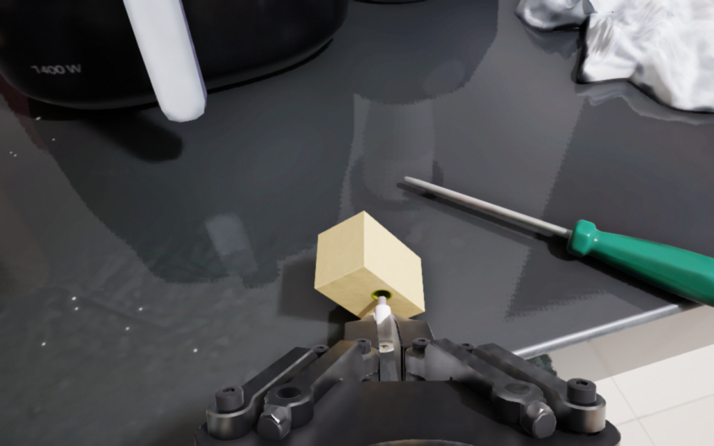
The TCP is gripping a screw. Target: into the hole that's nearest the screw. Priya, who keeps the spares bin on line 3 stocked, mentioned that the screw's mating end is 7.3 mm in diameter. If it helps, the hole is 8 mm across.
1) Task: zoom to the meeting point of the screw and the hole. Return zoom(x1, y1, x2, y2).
zoom(330, 270, 430, 370)
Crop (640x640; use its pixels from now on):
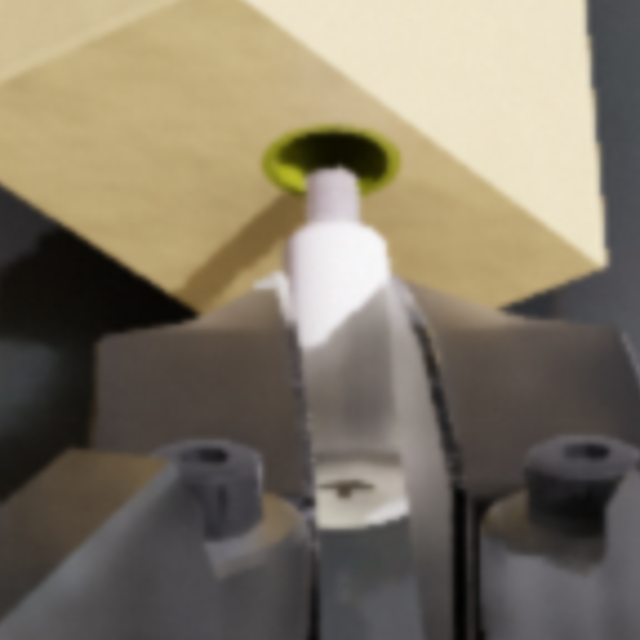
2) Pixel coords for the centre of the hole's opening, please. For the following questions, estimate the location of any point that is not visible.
[331, 163]
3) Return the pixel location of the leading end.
[330, 176]
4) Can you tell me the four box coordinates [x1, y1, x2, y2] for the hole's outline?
[273, 130, 389, 194]
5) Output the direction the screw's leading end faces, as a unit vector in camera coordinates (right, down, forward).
[-0.01, -0.81, 0.58]
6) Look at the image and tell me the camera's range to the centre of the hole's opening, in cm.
23.7 cm
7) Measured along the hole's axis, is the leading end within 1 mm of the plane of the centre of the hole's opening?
yes
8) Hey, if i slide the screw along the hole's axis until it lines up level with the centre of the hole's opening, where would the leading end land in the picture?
[330, 168]
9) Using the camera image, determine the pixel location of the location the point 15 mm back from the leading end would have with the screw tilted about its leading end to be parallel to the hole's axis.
[335, 368]
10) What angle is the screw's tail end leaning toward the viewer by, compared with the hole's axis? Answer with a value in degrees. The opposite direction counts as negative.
-5
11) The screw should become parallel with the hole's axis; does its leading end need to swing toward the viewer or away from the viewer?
away
